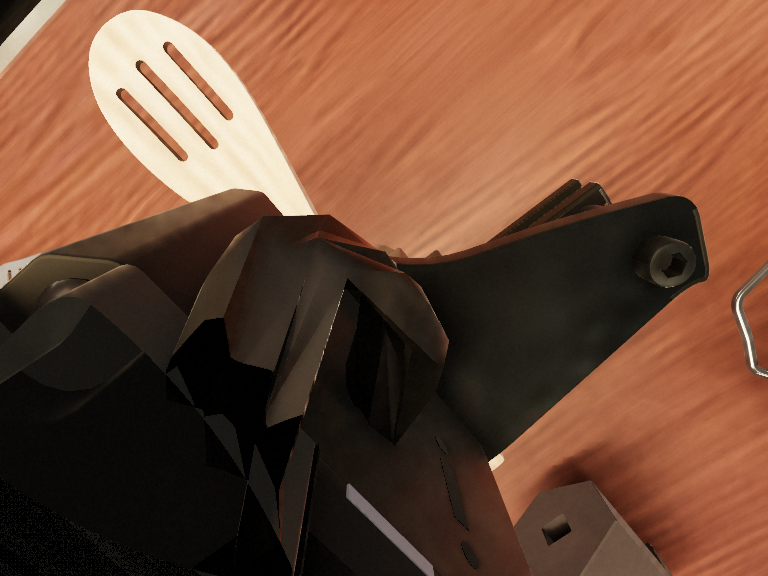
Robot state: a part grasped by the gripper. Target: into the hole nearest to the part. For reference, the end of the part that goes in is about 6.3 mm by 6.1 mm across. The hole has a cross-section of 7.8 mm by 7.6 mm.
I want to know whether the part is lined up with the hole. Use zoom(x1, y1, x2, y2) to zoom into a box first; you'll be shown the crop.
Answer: zoom(450, 420, 590, 560)
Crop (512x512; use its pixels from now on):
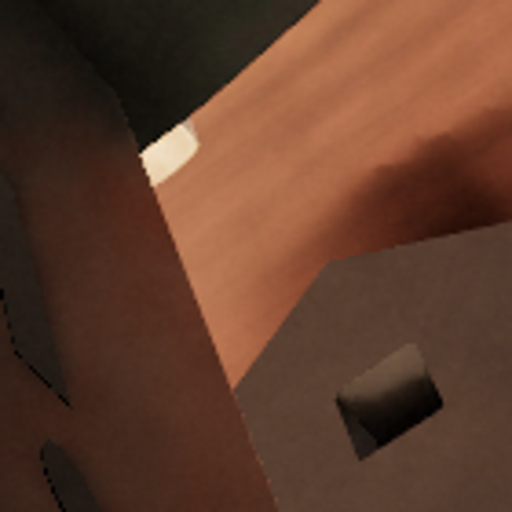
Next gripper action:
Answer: Swing the part's back end 8° away from the viewer, pivoting on its leading end. Shift the part 1 mm to the right and 4 mm toward the viewer. Then push it straight in.
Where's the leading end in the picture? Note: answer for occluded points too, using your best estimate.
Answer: [164, 151]
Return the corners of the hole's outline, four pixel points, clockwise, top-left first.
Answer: [332, 394], [413, 340], [445, 406], [359, 462]
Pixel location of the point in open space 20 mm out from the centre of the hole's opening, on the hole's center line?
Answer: [224, 209]
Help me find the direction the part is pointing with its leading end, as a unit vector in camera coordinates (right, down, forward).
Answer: [0.64, 0.74, 0.21]
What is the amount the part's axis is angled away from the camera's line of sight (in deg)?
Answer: 54
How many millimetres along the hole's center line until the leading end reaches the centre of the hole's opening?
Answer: 25 mm
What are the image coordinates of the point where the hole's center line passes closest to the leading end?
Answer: [186, 164]
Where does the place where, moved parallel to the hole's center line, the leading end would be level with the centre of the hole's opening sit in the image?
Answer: [360, 381]
